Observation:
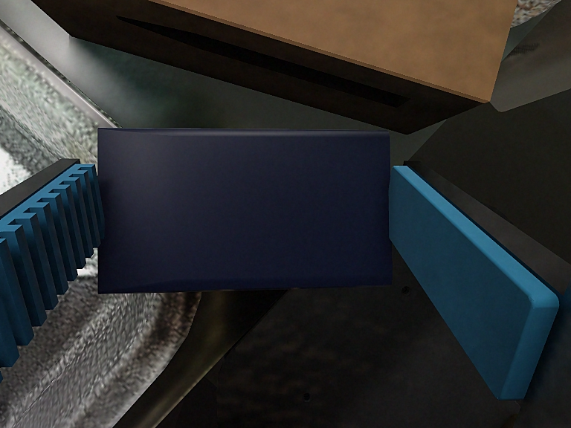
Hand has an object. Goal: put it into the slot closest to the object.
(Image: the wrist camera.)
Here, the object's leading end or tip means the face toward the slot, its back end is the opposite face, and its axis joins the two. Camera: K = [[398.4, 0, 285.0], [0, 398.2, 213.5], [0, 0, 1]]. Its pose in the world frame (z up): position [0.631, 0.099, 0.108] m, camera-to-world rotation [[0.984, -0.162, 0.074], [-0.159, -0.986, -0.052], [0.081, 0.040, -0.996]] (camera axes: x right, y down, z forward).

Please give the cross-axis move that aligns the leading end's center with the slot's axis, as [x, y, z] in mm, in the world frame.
[0.1, 0.0, -0.9]
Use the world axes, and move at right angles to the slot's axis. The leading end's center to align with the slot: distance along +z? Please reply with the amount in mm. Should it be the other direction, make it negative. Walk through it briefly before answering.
Move right ≈ 0.1 mm, along [0.91, -0.41, -0.06]
Move farther from the camera ≈ 0.9 mm, along [-0.05, 0.02, -1.00]
z: 0.1 × -0.06 + 0.9 × -1.0 = -0.9 mm
So: -0.9
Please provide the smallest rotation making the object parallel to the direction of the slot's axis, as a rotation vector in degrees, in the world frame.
[3, -2, -15]
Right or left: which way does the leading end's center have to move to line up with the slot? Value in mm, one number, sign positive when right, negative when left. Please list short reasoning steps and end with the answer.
Leading end at (246, 129), slot at (265, 61)
Gap along the axis ≈ 15.9 mm
Pushed straight in, it lands at (264, 60)
Its miss has a component of 0.5 px left
Scale that way ≈ 4.5 px/mm
Offset = 0.5 / 4.5 = 0.1 mm
So: 0.1
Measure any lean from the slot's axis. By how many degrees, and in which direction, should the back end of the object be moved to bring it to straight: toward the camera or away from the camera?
5°, away from the camera
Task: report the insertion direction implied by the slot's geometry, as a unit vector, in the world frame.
[0.41, 0.91, 0.00]
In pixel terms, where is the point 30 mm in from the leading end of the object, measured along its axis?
(247, 263)
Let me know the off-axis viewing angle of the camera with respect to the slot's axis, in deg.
72°
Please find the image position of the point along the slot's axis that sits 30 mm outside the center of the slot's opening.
(230, 189)
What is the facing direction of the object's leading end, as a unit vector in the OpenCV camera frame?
[-0.01, -1.00, 0.02]
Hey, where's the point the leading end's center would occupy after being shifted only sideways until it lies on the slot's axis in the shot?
(246, 130)
